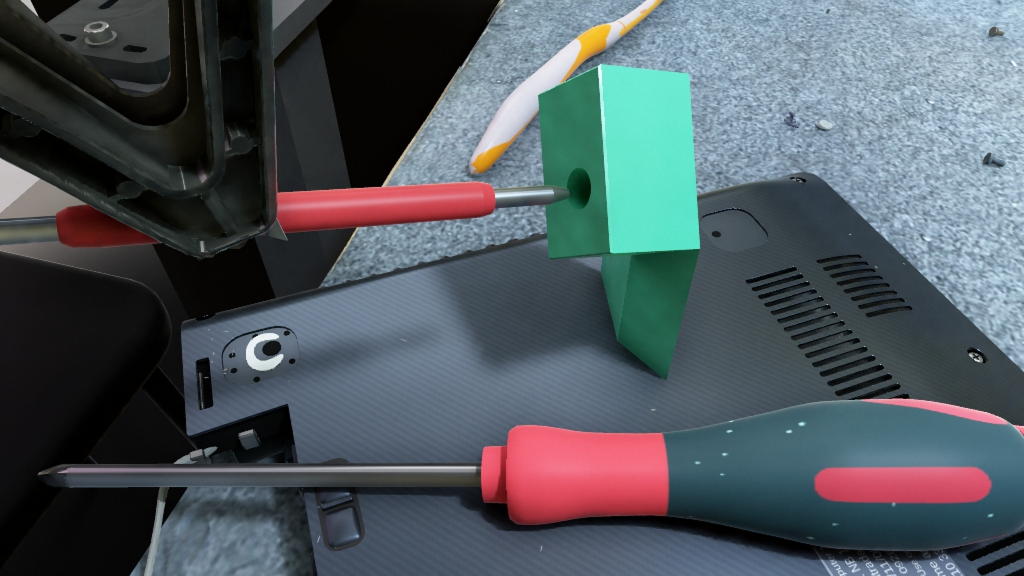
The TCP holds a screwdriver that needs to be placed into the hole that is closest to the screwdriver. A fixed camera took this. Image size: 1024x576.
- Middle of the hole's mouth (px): [578, 188]
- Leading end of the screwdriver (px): [567, 193]
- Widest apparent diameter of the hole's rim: 43 px
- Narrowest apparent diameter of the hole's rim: 24 px
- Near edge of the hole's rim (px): [591, 188]
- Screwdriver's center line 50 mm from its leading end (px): [303, 211]
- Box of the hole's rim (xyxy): [566, 167, 591, 209]
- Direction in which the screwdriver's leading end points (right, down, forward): [0.90, -0.11, 0.42]
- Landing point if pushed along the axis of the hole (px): [586, 193]
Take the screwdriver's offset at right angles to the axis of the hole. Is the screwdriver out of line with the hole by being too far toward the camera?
Yes
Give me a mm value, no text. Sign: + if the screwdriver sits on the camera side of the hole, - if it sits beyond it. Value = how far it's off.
2.8
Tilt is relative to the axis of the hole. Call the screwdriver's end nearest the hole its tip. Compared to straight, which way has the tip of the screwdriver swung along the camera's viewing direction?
Toward the camera
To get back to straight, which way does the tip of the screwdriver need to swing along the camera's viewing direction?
Away from the camera
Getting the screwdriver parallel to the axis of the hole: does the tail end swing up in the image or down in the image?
Up
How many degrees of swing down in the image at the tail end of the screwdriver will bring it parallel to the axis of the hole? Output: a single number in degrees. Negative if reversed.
-3
